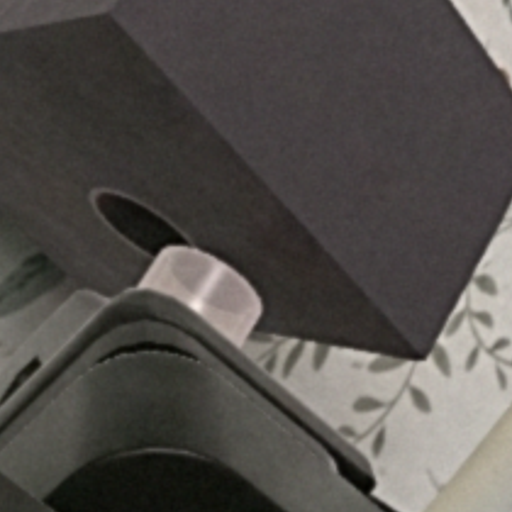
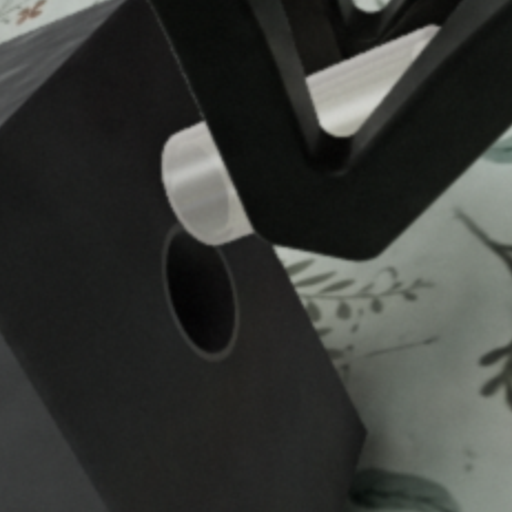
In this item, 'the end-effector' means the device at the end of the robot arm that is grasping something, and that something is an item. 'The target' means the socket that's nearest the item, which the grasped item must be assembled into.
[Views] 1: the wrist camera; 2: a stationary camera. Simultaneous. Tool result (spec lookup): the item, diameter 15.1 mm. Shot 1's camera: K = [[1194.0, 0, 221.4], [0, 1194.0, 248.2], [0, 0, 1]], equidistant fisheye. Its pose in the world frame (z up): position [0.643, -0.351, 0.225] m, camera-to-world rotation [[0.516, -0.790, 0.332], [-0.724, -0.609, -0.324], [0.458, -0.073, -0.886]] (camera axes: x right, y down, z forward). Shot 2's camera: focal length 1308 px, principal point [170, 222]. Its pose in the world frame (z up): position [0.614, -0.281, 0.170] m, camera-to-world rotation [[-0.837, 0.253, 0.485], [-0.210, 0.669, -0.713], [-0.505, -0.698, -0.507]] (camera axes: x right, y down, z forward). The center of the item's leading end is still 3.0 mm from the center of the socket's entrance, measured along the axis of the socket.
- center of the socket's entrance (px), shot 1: [146, 231]
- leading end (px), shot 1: [210, 283]
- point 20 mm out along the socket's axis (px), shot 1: [64, 351]
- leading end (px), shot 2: [198, 188]
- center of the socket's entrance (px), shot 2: [201, 290]
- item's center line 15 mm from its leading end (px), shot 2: [297, 149]
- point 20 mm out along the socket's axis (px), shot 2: [344, 252]
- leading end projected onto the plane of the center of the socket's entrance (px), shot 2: [178, 195]
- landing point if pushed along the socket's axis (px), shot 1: [222, 264]

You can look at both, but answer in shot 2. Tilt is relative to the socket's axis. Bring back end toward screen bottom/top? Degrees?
Toward screen bottom, 4°

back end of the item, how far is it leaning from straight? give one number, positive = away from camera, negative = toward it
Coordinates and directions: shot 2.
-5°

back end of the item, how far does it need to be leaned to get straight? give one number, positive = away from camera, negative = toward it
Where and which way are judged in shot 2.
+5°

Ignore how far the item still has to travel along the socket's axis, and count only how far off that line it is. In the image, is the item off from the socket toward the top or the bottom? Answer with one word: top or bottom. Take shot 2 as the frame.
top
